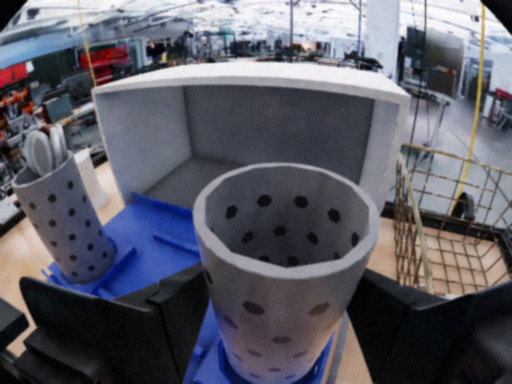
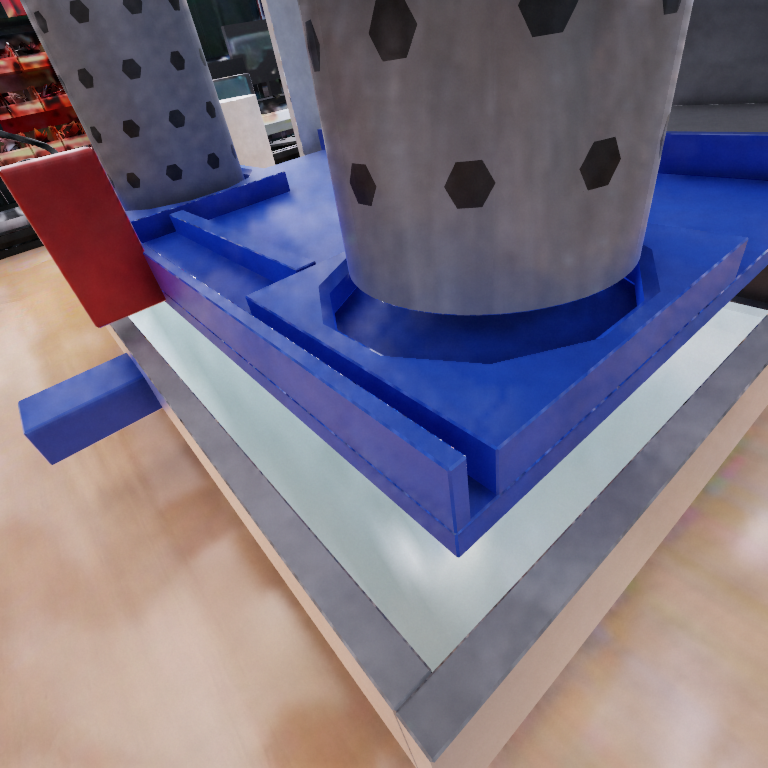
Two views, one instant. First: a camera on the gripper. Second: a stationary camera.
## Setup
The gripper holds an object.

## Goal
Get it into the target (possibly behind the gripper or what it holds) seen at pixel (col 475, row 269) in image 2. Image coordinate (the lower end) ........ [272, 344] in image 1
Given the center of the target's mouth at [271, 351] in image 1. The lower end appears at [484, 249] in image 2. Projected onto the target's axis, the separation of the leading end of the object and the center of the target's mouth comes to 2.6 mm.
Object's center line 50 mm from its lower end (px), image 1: [277, 304]
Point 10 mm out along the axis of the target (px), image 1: [271, 346]
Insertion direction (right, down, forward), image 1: [0.02, 0.83, 0.55]
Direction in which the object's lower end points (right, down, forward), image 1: [0.00, 0.85, 0.53]
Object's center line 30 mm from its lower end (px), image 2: [484, 79]
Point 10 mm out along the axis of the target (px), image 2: [473, 221]
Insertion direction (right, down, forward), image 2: [0.16, 0.78, 0.60]
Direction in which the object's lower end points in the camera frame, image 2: [0.13, 0.80, 0.59]
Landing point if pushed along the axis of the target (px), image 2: [484, 261]
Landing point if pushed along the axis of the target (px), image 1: [272, 345]

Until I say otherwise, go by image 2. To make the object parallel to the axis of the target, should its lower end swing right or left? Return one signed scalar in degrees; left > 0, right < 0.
-1

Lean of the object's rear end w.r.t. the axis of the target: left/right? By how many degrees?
Right, 1°

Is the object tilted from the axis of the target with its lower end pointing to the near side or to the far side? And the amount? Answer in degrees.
Near side, 1°

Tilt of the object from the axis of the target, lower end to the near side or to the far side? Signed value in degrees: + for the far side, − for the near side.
-1

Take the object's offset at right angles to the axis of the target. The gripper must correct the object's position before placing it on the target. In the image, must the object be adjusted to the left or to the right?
To the left

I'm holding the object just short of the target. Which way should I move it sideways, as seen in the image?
Left.

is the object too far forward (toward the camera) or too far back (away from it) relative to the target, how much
too far back, 3.7 mm

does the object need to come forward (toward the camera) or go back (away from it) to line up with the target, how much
forward, 3.7 mm
